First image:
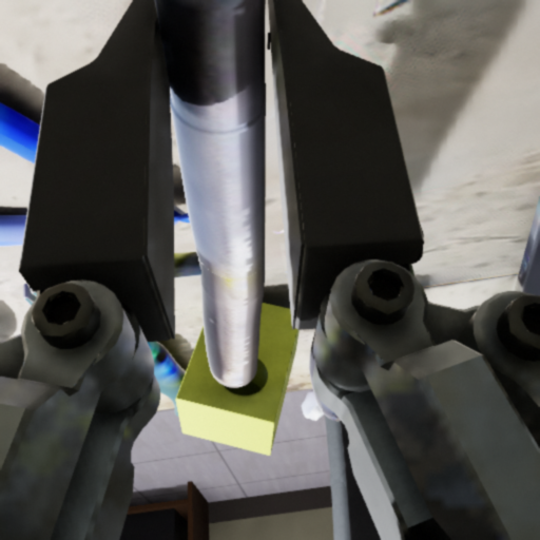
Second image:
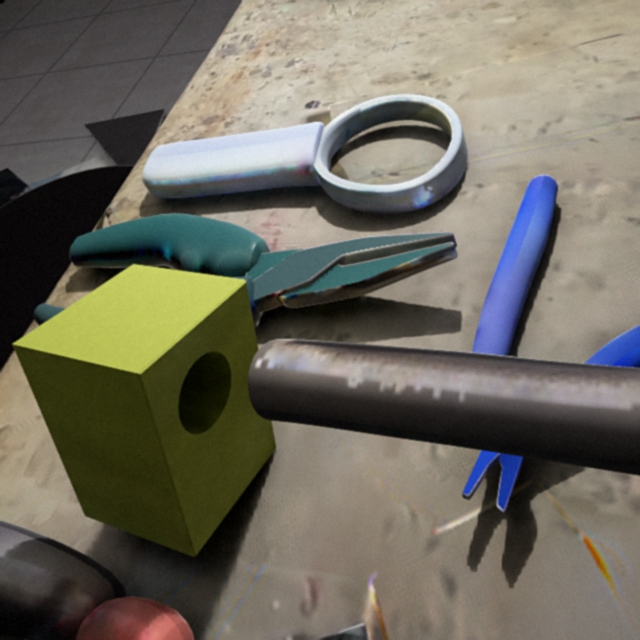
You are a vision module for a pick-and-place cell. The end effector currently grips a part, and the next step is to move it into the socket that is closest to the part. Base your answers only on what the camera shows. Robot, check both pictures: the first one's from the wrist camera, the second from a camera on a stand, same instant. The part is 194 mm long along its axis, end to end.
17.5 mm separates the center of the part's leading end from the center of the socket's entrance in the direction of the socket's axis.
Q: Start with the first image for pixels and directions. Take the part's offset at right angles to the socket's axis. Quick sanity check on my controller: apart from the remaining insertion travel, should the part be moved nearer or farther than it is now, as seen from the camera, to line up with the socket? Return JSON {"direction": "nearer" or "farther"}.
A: {"direction": "farther"}

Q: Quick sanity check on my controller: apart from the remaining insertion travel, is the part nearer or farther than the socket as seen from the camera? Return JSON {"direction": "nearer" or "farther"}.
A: {"direction": "nearer"}

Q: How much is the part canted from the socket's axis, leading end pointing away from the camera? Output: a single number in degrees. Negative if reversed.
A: +9

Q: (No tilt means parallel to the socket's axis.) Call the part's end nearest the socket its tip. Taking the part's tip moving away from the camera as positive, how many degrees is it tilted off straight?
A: 9°

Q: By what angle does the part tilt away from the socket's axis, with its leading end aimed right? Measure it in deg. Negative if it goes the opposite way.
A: +1

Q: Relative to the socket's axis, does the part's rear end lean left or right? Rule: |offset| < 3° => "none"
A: none

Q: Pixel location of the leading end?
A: [233, 365]

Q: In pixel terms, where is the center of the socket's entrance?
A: [243, 373]

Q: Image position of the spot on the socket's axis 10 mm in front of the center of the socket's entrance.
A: [243, 362]

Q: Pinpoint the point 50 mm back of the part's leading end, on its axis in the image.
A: [231, 311]

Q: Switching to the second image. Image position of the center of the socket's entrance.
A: [206, 393]

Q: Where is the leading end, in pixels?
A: [272, 379]

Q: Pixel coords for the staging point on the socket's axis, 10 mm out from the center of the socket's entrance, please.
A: [242, 401]

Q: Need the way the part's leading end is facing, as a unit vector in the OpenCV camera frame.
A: [-0.86, -0.03, 0.51]

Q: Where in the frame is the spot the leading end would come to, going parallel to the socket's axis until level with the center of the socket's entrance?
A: [206, 365]

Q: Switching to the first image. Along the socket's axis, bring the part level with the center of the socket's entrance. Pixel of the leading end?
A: [234, 386]
